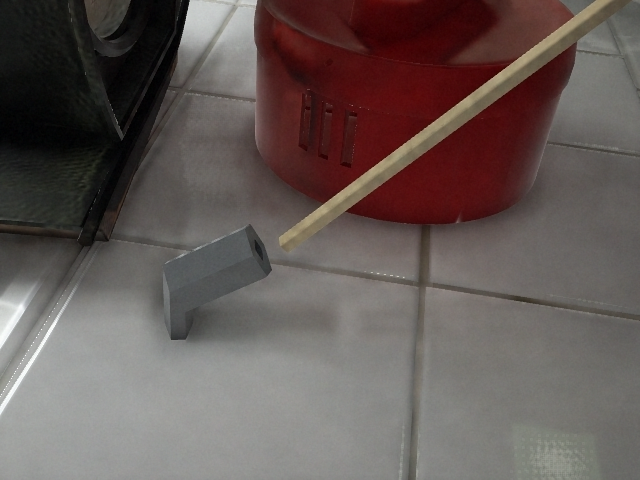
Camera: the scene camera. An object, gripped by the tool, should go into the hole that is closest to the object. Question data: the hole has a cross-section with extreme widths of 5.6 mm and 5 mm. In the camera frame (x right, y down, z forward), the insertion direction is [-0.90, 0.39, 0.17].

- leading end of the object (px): (283, 245)
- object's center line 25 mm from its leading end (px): (352, 194)
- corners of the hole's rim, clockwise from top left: (254, 237), (262, 249), (263, 262), (255, 250)
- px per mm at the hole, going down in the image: 3.5
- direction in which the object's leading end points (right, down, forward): [-0.76, 0.56, 0.32]
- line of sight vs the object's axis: 69°
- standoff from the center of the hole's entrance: 6.9 mm
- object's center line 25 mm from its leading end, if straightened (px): (364, 209)
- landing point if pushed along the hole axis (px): (261, 254)
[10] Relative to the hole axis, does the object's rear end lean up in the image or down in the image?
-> up
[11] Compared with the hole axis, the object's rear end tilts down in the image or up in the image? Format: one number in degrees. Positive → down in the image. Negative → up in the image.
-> -12
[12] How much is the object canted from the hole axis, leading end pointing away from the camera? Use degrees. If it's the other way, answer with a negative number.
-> 9
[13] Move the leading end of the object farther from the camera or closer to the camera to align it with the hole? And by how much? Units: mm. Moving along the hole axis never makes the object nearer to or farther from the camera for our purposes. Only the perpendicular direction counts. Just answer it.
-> 1.2 mm closer
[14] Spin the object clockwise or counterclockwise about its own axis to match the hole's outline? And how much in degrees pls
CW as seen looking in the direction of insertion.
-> Unclear from this view: probably between 26° clockwise and 5° counterclockwise. I'd look again from closer, or from another side.
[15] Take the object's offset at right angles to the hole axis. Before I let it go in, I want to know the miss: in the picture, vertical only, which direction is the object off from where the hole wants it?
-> Down
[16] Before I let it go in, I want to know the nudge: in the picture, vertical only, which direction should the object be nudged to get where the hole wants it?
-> Up
